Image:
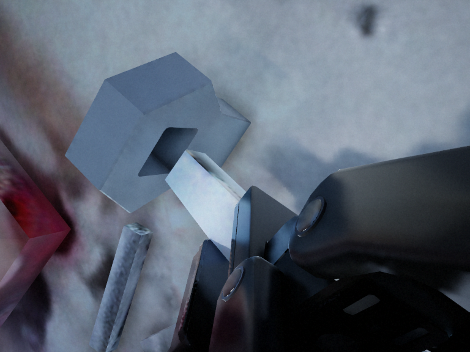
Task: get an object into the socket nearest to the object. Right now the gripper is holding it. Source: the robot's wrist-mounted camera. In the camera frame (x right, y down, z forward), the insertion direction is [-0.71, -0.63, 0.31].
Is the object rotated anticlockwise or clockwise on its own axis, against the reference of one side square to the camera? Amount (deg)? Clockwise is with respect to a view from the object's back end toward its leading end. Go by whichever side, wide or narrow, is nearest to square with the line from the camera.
20° anticlockwise
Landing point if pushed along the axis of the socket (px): (169, 151)
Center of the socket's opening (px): (169, 151)
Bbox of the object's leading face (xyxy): [161, 148, 206, 180]
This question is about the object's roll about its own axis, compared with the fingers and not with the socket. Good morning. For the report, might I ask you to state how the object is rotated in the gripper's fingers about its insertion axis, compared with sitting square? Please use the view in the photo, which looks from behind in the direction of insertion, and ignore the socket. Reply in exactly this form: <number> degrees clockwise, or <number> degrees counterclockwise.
6 degrees clockwise
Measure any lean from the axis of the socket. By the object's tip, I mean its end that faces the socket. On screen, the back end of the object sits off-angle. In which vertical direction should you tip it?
Up
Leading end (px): (184, 165)
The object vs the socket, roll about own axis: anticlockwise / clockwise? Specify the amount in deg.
6° clockwise
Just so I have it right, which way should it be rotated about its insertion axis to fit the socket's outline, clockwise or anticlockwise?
Anticlockwise
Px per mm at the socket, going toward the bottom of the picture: 3.5
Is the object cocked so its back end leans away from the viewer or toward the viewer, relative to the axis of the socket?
Toward
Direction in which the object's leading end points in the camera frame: [-0.64, -0.67, 0.37]
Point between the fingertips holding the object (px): (254, 243)
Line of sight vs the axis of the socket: 64°
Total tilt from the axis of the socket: 6°
